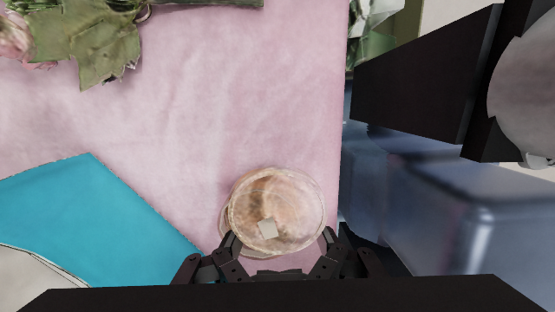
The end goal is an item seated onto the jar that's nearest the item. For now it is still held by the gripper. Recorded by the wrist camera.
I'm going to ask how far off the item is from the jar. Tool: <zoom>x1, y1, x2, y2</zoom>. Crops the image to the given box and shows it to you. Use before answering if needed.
<zoom>180, 80, 410, 310</zoom>
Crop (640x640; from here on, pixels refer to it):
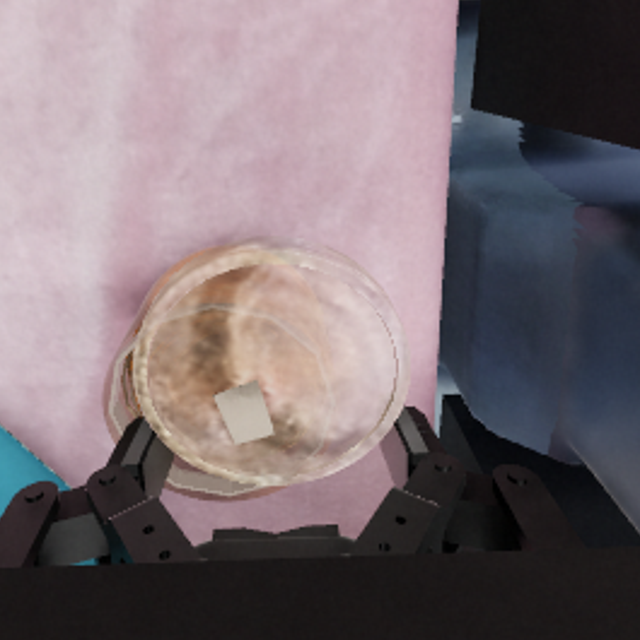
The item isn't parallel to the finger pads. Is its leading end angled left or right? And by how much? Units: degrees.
0.5 degrees left
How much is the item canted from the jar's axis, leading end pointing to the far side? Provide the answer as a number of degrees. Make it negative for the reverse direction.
-0.6
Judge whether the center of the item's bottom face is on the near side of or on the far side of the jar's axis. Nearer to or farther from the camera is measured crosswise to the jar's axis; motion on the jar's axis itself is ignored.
near side
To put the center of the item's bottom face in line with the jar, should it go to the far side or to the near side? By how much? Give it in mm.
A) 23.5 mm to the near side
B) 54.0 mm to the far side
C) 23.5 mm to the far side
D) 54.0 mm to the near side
C
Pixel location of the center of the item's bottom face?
(271, 358)
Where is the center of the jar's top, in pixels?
(221, 406)
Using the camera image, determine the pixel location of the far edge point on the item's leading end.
(261, 462)
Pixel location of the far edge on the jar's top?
(215, 495)
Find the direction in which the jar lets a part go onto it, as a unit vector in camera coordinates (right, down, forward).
[0.00, -0.29, 0.96]
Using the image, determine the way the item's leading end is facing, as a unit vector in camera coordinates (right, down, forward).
[-0.01, -0.30, 0.95]
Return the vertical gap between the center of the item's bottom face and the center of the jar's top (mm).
3.3
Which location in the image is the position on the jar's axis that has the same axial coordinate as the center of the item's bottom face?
(220, 413)
